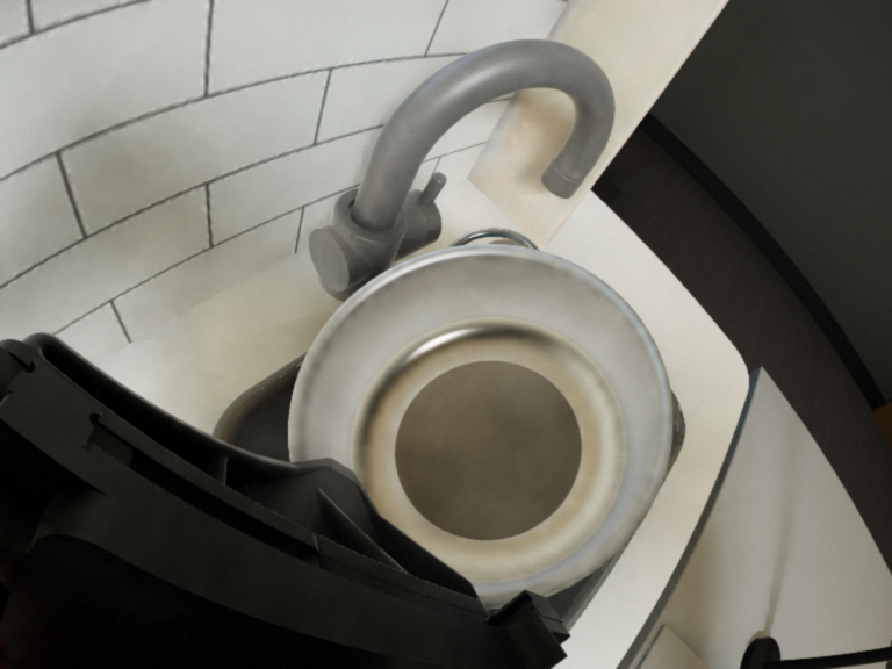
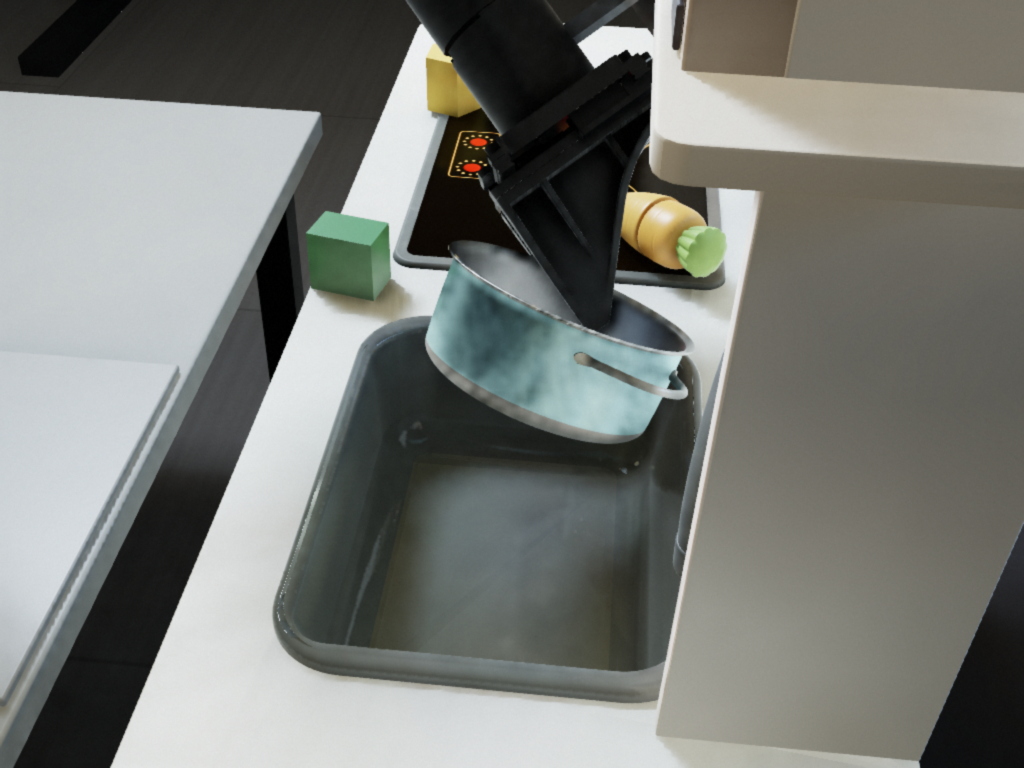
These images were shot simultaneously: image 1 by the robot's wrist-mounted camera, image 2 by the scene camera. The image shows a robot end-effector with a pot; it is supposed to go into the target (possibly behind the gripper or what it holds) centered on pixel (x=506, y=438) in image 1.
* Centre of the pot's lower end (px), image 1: (487, 446)
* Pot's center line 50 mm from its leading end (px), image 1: (473, 404)
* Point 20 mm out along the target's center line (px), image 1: (526, 424)
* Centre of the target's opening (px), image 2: (510, 467)
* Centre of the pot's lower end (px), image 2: (529, 396)
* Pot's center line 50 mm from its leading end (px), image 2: (570, 299)
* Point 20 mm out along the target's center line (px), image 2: (511, 434)
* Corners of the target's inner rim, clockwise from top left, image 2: (377, 316), (686, 340), (696, 679), (271, 639)
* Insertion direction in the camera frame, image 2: [-0.02, 0.79, 0.62]
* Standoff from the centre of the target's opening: 23.5 mm
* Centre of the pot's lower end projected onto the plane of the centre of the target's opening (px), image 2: (527, 434)
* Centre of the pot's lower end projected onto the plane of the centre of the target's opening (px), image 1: (465, 460)
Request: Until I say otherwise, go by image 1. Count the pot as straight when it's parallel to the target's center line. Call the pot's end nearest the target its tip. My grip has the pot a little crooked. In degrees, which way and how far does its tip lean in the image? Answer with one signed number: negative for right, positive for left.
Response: -29°
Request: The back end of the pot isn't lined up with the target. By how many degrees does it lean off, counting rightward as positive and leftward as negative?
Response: -29°
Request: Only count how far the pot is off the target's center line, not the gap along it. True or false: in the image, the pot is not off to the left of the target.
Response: False
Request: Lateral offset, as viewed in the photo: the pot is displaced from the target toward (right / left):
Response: Left
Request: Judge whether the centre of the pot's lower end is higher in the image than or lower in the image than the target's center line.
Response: Lower
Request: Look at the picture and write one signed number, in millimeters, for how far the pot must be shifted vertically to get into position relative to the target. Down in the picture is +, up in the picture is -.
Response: -13.1 mm
